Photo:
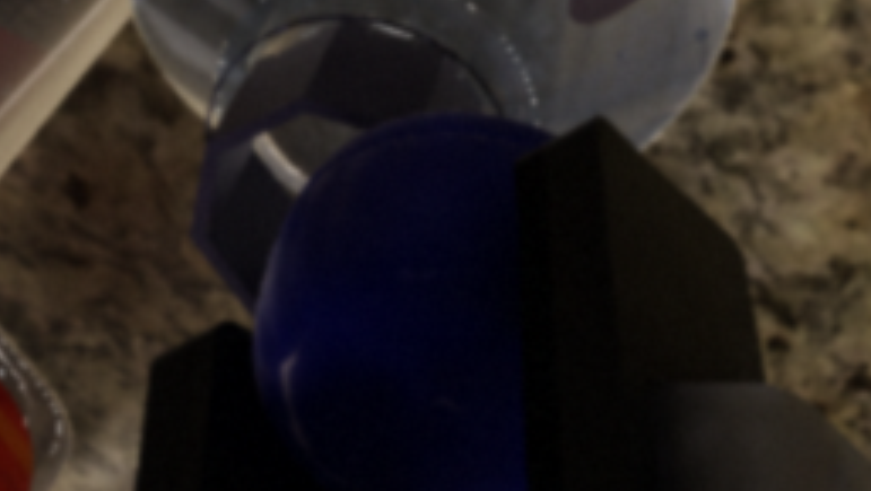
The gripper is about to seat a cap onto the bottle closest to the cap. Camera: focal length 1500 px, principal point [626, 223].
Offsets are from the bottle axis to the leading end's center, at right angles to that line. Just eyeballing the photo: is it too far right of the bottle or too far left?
It's too far right.

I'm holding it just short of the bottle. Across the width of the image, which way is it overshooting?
To the right.

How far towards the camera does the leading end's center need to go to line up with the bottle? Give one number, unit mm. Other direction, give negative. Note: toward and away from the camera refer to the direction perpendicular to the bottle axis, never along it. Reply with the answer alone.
-5.5

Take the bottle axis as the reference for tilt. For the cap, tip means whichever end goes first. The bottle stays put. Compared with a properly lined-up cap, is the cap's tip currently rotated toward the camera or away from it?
The tip is rotated 5° toward the camera.

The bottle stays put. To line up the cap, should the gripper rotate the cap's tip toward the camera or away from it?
Rotate the tip 5° away from the camera.

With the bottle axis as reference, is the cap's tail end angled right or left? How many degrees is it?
Right, 2°

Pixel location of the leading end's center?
[473, 253]

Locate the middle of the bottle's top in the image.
[332, 229]

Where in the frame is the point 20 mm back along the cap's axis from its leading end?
[440, 416]

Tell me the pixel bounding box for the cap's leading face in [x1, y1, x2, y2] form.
[295, 102, 651, 384]

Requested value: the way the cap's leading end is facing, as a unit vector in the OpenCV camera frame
[0.04, -0.60, 0.80]

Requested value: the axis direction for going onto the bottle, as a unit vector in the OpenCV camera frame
[0.06, -0.53, 0.85]

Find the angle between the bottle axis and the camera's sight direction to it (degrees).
35°

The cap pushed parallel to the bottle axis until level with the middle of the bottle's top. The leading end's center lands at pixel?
[480, 225]
